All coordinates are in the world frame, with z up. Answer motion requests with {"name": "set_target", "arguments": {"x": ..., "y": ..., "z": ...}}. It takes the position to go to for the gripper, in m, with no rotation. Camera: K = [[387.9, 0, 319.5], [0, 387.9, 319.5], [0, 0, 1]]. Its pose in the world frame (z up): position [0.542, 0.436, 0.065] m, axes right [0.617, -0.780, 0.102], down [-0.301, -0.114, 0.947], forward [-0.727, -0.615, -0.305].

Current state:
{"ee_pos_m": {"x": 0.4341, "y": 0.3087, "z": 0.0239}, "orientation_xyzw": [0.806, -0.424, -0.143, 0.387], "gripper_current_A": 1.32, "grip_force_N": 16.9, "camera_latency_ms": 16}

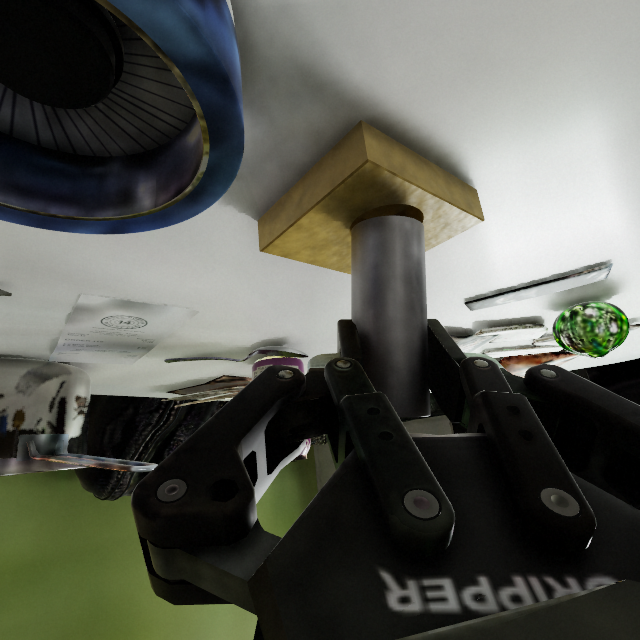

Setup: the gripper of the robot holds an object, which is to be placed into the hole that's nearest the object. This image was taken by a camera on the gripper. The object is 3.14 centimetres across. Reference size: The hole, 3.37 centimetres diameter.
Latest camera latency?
16 ms
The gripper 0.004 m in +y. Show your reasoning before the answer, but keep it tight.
Now at {"x": 0.4341, "y": 0.3087, "z": 0.0239}
Move by {"x": 0.0000, "y": 0.0040, "z": 0.0000}
x: 0.4341 + 0.0000 = 0.4341
y: 0.3087 + 0.0040 = 0.3127
z: 0.0239 + 0.0000 = 0.0239
Answer: {"name": "set_target", "arguments": {"x": 0.4341, "y": 0.3127, "z": 0.0239}}
